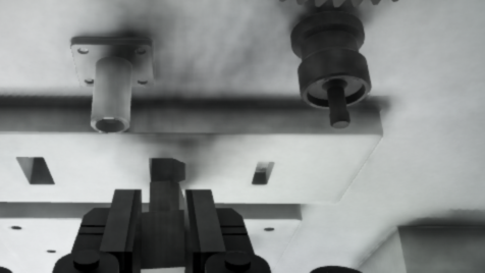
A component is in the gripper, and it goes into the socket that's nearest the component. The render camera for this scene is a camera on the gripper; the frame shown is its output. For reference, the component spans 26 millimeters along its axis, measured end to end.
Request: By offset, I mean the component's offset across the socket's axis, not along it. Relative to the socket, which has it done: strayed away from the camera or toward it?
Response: away

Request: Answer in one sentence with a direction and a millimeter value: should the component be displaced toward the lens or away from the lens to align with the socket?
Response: It should be displaced 8.9 mm toward the lens.

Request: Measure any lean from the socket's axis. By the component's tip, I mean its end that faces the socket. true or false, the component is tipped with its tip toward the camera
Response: false

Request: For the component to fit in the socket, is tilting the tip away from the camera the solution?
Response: No

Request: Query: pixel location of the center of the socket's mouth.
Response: (167, 172)

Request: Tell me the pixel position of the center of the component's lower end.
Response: (168, 193)

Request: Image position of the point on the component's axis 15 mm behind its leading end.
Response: (168, 242)

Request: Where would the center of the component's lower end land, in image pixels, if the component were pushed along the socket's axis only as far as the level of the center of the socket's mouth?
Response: (169, 184)
